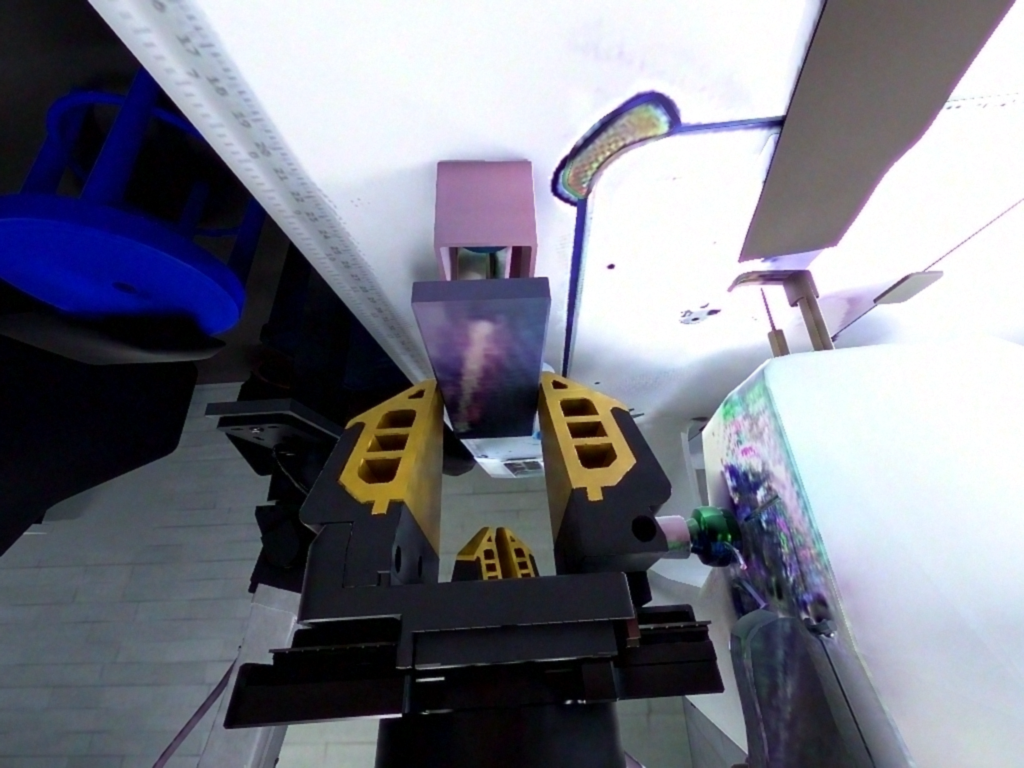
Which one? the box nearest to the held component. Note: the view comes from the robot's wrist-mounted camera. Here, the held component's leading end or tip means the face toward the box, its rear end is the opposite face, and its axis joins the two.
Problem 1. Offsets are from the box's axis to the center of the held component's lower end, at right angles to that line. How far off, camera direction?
10.2 mm too close to the camera.

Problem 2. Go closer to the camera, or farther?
Farther.

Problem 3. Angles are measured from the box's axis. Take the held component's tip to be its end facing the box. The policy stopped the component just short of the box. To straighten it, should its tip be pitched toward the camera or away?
Its tip should be pitched toward the camera.

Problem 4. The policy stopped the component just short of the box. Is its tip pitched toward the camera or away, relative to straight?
Its tip is pitched away from the camera.
